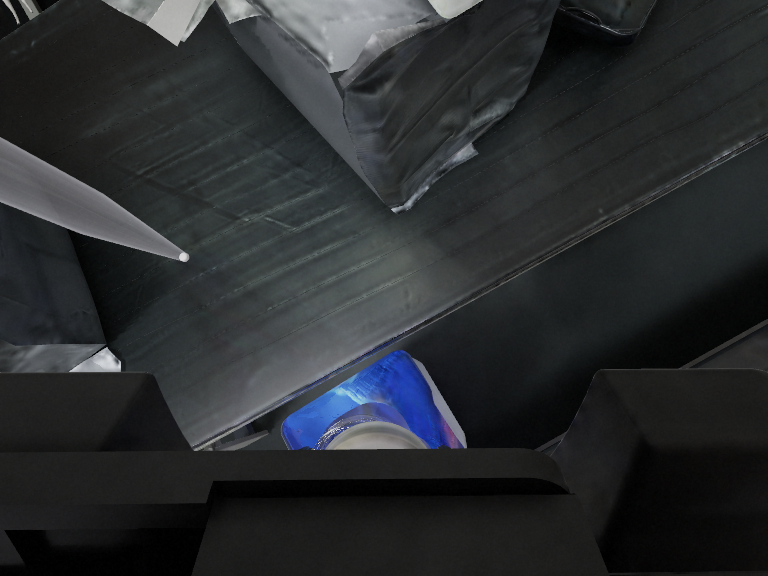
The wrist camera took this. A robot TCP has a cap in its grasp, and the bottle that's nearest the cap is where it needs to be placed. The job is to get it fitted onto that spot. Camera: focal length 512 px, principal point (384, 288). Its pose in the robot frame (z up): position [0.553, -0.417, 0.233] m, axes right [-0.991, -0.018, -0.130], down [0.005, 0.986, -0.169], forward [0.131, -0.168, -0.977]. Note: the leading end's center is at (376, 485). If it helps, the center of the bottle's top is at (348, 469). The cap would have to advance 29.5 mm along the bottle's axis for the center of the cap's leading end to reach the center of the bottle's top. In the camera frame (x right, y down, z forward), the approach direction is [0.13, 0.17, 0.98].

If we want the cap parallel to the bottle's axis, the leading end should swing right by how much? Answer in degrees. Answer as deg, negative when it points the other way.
+9

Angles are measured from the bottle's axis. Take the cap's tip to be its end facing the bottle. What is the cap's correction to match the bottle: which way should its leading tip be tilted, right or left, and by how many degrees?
Right, 9 degrees

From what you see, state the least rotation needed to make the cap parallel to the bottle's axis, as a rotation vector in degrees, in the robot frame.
[2, 9, 0]

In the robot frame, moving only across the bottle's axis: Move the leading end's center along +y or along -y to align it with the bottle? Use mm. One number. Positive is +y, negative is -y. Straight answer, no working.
+0.8

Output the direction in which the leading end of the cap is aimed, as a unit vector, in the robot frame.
[0.15, -0.03, -0.99]

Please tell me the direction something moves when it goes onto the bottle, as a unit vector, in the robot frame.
[0.00, 0.00, -1.00]

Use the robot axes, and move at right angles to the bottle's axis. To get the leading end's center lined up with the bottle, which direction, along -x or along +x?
+x
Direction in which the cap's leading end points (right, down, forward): [-0.02, 0.14, 0.99]
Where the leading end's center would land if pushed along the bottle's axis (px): (387, 469)
